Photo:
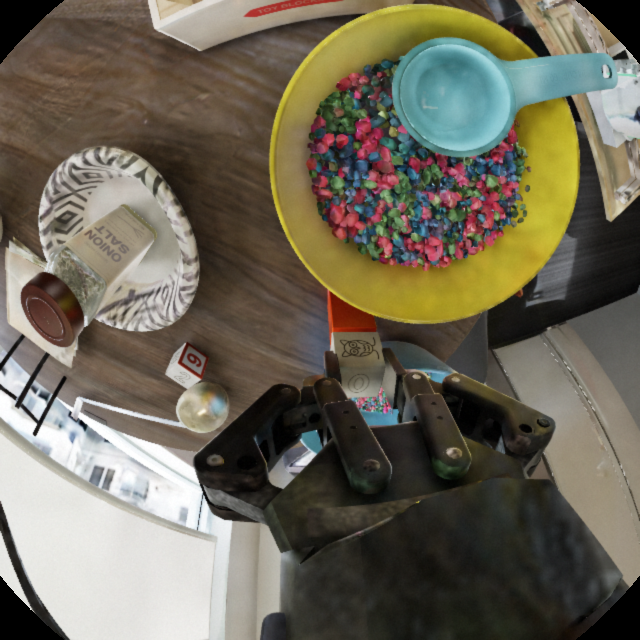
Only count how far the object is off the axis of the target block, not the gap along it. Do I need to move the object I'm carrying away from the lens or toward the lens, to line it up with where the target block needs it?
I need to move it toward the lens.
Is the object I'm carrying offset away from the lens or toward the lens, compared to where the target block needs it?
It's offset away from the lens.
